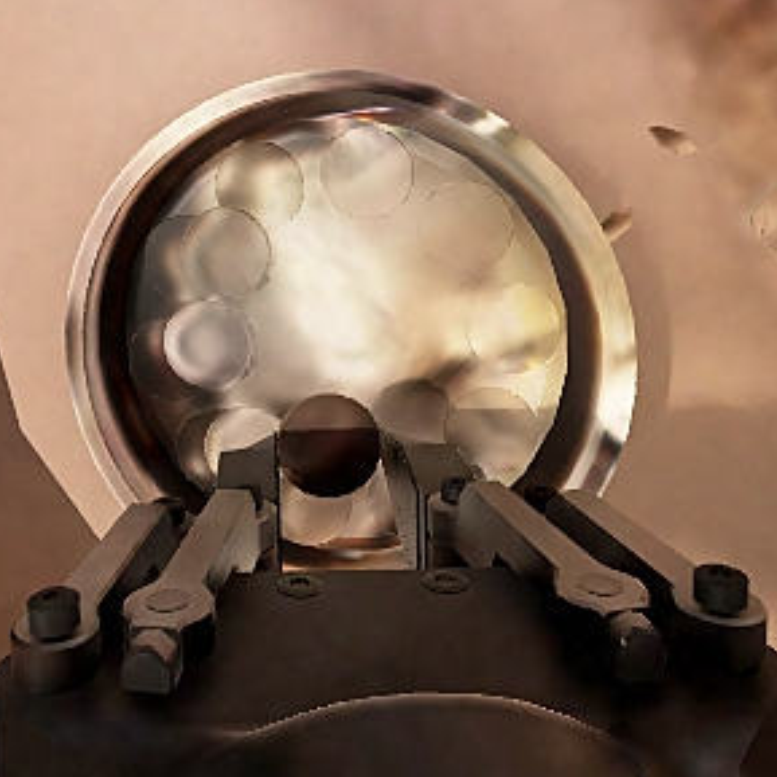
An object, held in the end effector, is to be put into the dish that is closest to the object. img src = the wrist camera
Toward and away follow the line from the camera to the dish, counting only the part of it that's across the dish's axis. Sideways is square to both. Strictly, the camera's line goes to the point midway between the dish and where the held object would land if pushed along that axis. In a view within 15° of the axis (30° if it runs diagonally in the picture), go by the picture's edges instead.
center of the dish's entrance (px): (334, 359)
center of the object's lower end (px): (328, 444)
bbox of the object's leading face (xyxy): [275, 392, 381, 495]
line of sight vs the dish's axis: 19°
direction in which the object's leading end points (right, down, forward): [-0.02, -0.10, 0.99]
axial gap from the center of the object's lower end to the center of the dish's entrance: 26.3 mm
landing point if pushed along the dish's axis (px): (343, 406)
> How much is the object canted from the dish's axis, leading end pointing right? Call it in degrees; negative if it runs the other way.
-10
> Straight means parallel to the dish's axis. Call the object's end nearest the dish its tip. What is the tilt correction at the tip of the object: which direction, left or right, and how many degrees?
Right, 10°
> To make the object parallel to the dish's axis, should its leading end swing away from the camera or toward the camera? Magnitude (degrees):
toward, 7°
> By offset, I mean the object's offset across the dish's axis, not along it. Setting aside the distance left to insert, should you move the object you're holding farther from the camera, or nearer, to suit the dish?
Nearer
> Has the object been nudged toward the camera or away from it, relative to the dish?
Away from it
